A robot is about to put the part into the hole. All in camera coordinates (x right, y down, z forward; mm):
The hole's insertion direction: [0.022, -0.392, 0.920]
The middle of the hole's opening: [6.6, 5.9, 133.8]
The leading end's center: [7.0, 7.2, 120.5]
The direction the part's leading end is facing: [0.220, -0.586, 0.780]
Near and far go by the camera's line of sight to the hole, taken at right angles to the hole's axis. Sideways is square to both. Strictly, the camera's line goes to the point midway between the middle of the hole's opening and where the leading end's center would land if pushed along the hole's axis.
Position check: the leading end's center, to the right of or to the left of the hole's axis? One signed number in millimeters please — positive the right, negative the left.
+1.0
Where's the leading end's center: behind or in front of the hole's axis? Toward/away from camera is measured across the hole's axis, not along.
In front
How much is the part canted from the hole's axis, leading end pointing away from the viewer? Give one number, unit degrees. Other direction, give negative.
-13
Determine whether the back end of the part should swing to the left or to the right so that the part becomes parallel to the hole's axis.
Right
